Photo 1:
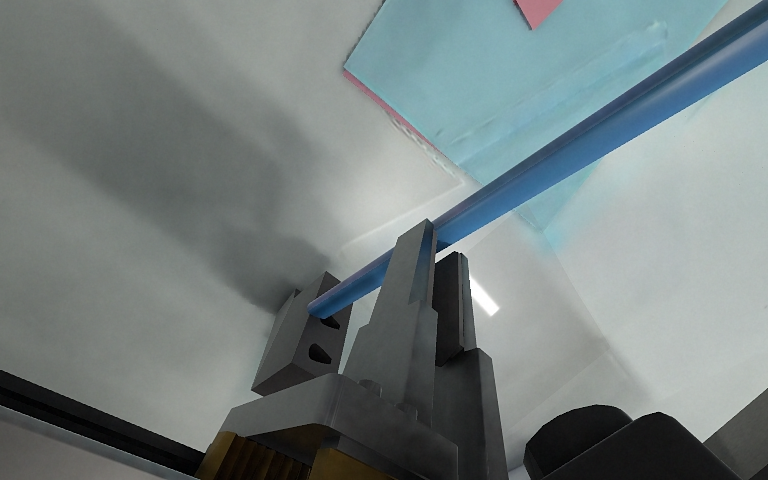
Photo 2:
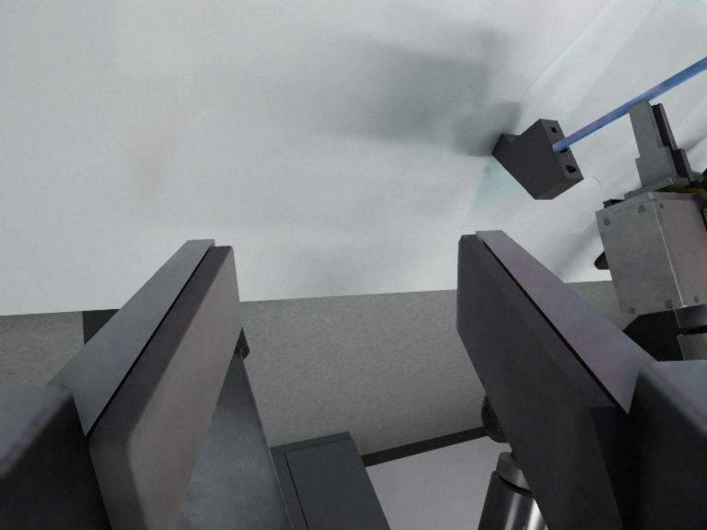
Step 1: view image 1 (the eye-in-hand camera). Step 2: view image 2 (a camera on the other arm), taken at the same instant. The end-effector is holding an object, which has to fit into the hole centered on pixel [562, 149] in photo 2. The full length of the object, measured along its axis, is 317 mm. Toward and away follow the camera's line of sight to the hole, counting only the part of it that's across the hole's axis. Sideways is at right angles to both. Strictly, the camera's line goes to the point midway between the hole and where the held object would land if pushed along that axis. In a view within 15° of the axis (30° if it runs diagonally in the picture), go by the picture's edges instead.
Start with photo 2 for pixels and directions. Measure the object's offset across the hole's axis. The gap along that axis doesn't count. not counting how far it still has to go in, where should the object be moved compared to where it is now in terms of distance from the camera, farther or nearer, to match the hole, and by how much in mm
farther, 11 mm
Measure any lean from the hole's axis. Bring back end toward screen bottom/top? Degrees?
Toward screen top, 7°
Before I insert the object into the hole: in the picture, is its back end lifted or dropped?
Dropped
